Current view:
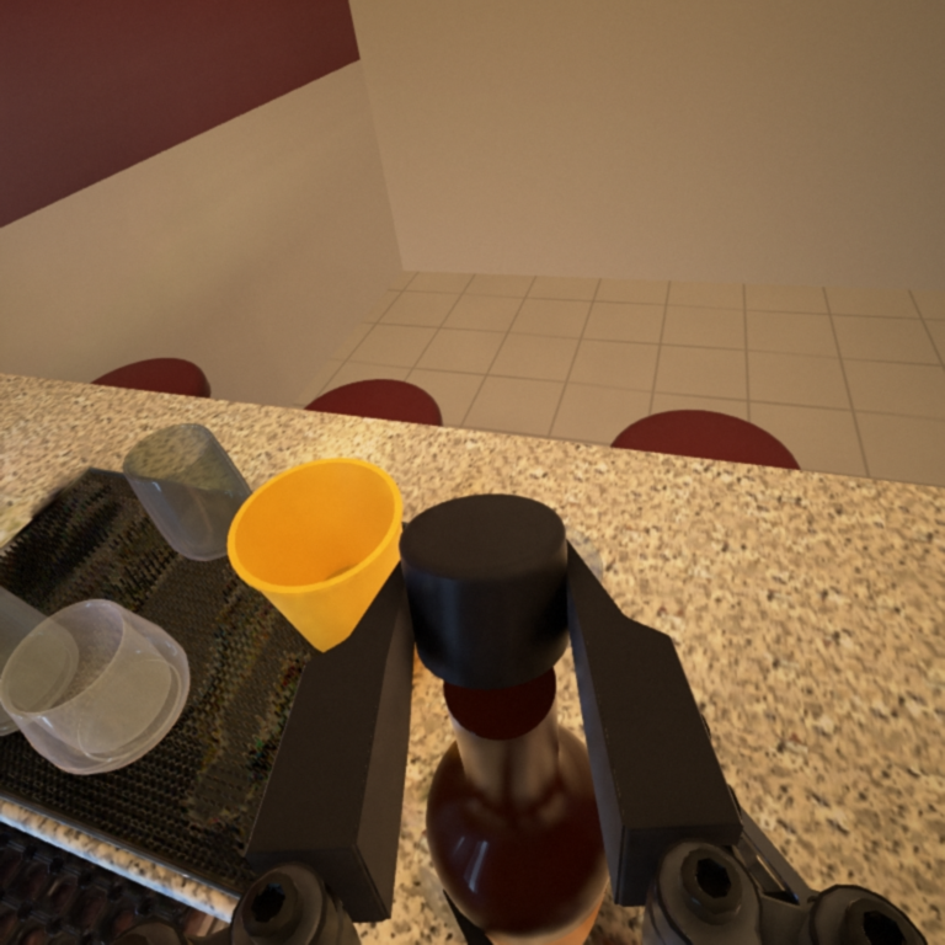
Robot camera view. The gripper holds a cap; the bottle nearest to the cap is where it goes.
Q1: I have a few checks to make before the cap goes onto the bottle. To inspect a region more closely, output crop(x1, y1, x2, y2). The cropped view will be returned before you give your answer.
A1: crop(230, 420, 630, 820)
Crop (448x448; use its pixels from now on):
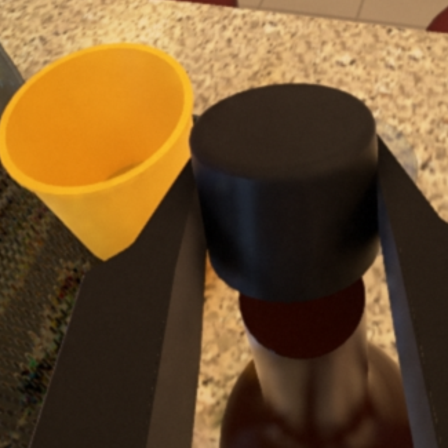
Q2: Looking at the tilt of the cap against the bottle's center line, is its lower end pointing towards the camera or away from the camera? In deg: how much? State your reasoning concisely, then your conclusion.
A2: If it were straight, the cap would be seen about 29° from end-on
It's seen about 51° from end-on
Its top leans 51 - 29 = 22° away from the camera, so its lower end points towards the camera
Answer: Towards, 22°
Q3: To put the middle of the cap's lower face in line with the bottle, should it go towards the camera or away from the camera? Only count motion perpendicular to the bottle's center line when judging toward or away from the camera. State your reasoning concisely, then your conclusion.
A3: Lower end at (293, 237), bottle at (301, 290)
Gap along the axis ≈ 30.3 mm
Pushed straight on, it lands at (304, 309)
Its miss has a component of 18.6 px towards the camera
Scale that way ≈ 4.52 px/mm
Offset = 18.6 / 4.52 = 4.1 mm
Answer: Away
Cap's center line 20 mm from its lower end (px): (283, 141)
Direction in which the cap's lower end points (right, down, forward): [0.10, 0.92, 0.39]
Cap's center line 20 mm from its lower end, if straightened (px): (283, 173)
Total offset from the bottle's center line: 4.1 mm
